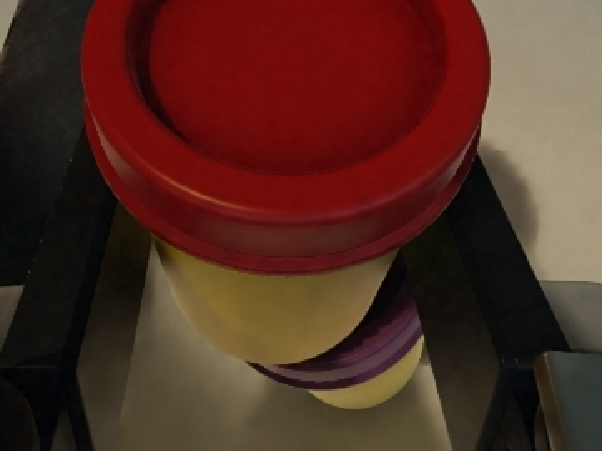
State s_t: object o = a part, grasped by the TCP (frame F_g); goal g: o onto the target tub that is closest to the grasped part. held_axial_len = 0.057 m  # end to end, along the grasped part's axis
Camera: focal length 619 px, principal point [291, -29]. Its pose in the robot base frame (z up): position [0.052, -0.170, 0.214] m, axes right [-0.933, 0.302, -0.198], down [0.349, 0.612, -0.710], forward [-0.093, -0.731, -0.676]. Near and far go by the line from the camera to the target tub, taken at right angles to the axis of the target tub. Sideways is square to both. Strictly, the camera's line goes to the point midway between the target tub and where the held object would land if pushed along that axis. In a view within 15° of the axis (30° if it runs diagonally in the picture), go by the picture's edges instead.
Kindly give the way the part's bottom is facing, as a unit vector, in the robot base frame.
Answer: [0.22, -0.09, -0.97]
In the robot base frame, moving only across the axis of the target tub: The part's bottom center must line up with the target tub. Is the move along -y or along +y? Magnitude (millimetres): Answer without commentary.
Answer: -y, 6.9 mm
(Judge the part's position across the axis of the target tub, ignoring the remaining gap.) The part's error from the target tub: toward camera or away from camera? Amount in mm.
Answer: Toward camera, 6.2 mm.
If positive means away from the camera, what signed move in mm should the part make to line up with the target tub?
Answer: +6.2 mm
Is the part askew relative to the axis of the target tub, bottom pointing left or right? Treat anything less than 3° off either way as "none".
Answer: left
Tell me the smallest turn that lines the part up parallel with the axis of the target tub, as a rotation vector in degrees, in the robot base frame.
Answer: [5, 13, 0]
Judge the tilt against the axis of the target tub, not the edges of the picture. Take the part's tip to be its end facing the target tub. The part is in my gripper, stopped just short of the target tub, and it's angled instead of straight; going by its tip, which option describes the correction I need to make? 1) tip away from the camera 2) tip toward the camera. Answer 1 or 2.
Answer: 2
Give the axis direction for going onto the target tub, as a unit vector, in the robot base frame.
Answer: [0.00, 0.00, -1.00]
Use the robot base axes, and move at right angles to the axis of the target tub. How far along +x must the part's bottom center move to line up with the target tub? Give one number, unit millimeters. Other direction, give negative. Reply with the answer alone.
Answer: -6.6
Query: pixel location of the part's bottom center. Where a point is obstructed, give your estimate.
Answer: [274, 243]
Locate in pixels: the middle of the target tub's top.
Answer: [314, 231]
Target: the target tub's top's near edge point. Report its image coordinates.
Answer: [373, 354]
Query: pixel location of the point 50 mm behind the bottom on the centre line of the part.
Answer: [286, 62]
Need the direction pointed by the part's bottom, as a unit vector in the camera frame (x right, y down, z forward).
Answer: [-0.04, 0.71, 0.70]
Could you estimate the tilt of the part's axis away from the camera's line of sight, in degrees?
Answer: 22°
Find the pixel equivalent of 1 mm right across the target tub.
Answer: 5.2
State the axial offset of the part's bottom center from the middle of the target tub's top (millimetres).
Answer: 16.0 mm
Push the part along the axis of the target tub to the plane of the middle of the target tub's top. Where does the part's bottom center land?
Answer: [293, 279]
